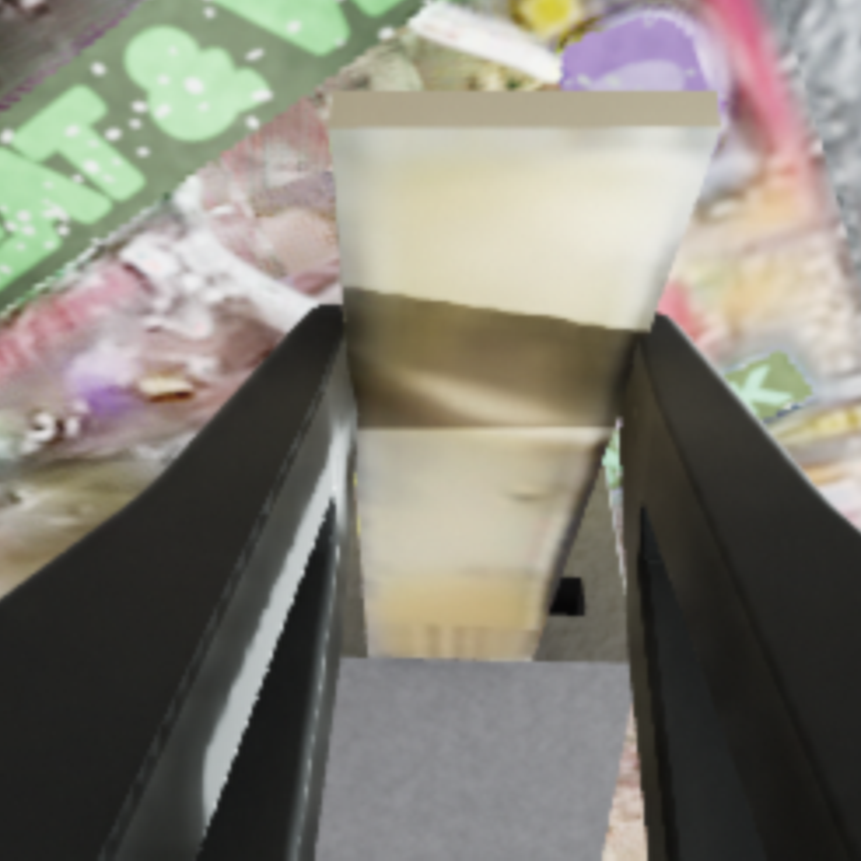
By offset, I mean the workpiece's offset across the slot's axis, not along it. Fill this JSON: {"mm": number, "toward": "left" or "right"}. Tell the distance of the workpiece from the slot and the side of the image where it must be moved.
{"mm": 5, "toward": "right"}
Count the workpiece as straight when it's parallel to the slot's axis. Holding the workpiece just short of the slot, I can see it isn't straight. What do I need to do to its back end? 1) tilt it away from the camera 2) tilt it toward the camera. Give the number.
1
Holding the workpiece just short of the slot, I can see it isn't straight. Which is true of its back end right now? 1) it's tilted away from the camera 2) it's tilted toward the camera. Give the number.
2
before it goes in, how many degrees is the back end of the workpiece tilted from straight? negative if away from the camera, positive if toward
+25°
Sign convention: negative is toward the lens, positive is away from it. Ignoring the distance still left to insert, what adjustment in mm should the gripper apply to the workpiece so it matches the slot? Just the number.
11
